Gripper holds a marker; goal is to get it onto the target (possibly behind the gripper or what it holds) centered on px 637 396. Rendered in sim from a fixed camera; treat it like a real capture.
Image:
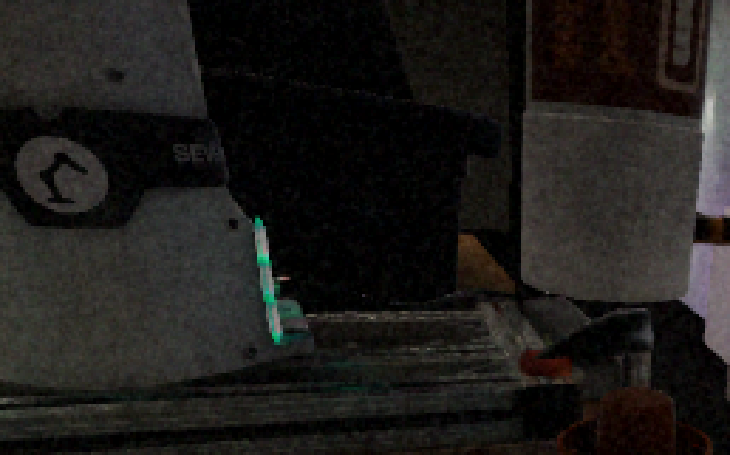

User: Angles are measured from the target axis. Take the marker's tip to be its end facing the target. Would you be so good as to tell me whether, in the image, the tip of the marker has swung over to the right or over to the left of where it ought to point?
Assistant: It has swung 2° over to the left.

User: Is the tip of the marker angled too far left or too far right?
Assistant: Too far left

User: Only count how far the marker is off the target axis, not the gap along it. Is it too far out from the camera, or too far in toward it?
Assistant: Too far in toward the camera, 2 mm.

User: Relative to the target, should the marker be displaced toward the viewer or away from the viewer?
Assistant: Away from the viewer

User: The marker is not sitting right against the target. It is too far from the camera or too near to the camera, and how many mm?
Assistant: Too near to the camera, by 2 mm.

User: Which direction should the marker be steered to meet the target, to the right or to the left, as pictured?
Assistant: It should be steered to the right.
